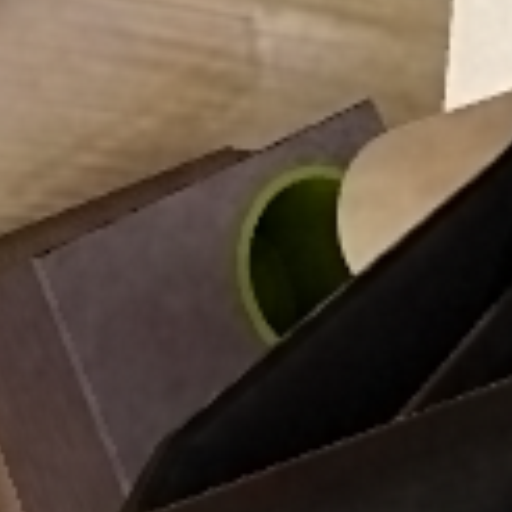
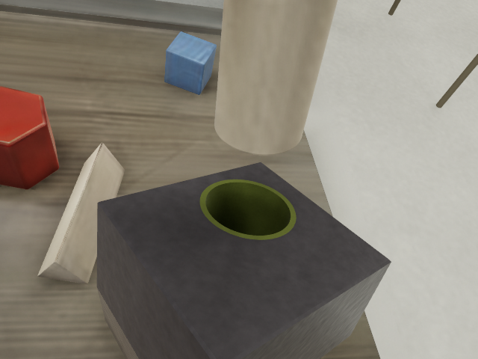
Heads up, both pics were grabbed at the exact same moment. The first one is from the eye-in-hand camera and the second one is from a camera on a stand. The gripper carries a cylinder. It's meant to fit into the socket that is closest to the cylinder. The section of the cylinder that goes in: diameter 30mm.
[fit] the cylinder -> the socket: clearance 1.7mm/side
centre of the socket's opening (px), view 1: (326, 263)
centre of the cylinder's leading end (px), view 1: (415, 216)
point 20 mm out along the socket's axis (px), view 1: (388, 237)
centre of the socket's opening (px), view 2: (248, 206)
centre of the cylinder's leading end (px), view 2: (258, 129)
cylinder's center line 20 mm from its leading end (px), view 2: (267, 74)
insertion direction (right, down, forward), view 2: [-0.20, 0.83, 0.52]
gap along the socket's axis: 32 mm
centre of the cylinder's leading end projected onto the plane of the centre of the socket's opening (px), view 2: (239, 205)
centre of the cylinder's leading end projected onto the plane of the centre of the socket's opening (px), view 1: (310, 260)

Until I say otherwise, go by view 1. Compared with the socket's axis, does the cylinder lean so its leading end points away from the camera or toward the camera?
away

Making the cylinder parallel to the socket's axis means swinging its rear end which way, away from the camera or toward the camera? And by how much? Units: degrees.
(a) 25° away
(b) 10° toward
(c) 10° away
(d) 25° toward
c

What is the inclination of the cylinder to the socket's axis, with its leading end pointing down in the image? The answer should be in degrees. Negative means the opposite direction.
-6

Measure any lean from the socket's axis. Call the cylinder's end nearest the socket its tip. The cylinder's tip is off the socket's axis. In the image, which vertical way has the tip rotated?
Up

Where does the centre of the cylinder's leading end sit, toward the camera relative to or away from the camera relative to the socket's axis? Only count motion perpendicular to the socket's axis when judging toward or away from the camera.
toward

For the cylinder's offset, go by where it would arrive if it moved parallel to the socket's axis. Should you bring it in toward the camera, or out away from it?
Out away from it

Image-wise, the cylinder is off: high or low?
High

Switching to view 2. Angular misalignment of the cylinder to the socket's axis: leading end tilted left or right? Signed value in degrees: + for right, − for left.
4

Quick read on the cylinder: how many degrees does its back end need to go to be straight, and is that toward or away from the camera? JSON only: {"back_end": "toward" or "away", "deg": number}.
{"back_end": "away", "deg": 11}
